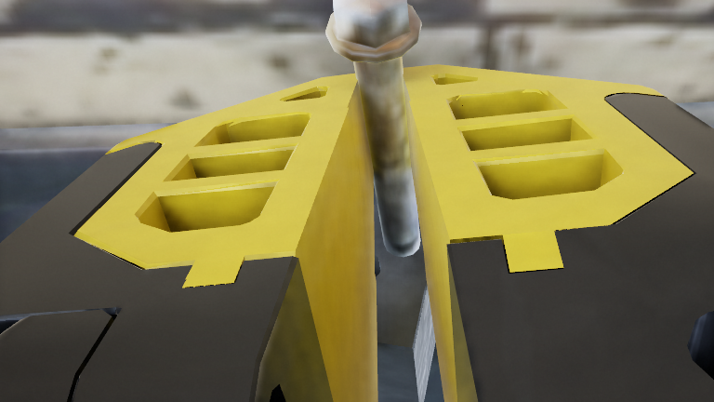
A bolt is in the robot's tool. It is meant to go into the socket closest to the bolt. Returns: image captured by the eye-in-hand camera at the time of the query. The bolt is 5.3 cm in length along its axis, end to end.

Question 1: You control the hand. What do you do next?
Move the bolt 7 mm to the left and 2 mm away from the viewer. Then guide it straight in.

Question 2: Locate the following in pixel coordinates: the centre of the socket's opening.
(362, 266)

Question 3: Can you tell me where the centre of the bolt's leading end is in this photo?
(402, 242)

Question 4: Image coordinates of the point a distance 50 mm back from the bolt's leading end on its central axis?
(371, 12)

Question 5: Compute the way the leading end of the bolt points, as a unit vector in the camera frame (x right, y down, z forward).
[0.12, 0.59, 0.80]

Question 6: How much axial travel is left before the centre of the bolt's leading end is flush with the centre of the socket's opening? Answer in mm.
9 mm

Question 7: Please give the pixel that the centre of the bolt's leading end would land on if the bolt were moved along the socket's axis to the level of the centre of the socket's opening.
(405, 271)
